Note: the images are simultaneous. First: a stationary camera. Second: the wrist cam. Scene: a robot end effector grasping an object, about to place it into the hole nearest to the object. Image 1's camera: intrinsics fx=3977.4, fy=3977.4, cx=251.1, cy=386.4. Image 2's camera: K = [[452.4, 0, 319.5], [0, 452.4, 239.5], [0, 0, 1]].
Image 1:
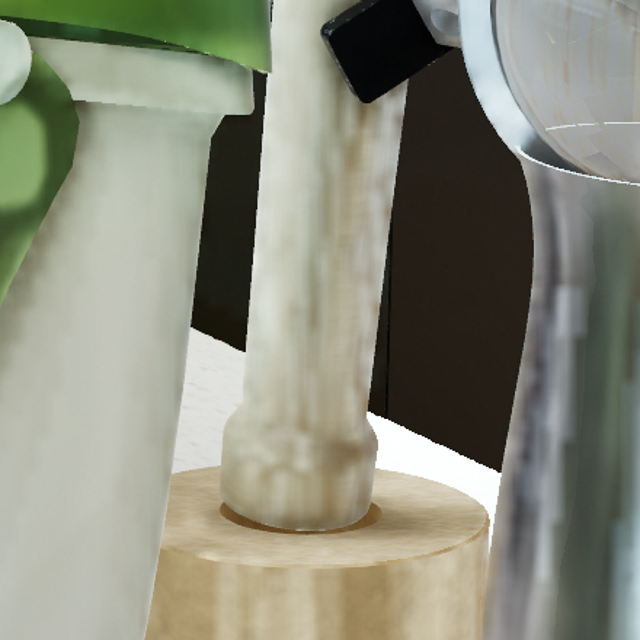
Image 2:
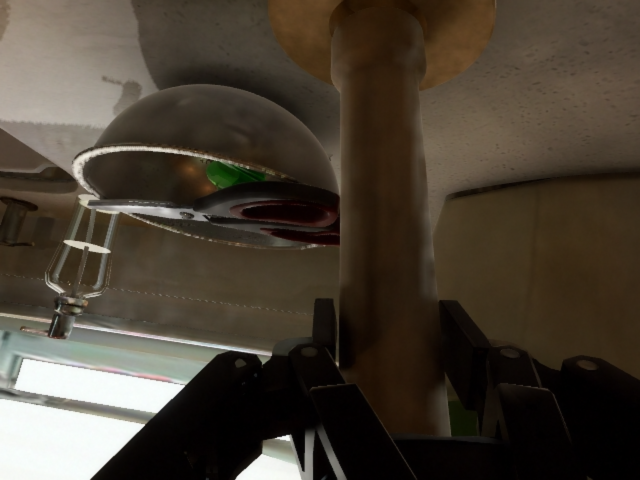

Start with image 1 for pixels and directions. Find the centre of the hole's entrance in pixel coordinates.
x=300, y=511
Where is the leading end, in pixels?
x=293, y=501
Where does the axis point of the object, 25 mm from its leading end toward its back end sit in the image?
x=303, y=411
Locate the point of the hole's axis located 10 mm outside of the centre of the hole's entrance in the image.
x=301, y=473
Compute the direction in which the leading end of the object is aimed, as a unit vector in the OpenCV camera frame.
[-0.09, 0.93, 0.37]
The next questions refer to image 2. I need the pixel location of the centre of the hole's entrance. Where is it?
x=377, y=30
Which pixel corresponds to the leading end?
x=376, y=39
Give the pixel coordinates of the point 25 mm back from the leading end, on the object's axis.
x=378, y=87
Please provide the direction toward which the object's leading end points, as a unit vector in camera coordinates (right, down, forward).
[0.00, -0.95, 0.30]
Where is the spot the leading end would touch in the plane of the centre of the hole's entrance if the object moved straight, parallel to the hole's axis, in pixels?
x=377, y=33
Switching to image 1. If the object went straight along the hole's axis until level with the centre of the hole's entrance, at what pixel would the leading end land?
x=293, y=512
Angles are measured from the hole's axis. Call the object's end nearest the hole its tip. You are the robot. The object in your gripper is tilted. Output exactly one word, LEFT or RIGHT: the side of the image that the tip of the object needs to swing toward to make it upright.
RIGHT
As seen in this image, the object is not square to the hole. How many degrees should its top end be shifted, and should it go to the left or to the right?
4 degrees, to the left
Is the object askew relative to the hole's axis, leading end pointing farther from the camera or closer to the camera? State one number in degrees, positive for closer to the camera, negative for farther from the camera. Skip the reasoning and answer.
-7
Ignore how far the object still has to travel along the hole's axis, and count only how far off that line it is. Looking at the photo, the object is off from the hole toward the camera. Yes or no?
Yes
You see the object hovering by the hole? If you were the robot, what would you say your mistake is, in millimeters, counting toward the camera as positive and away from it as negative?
+1.1 mm
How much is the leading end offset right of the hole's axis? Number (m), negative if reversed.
-0.0018
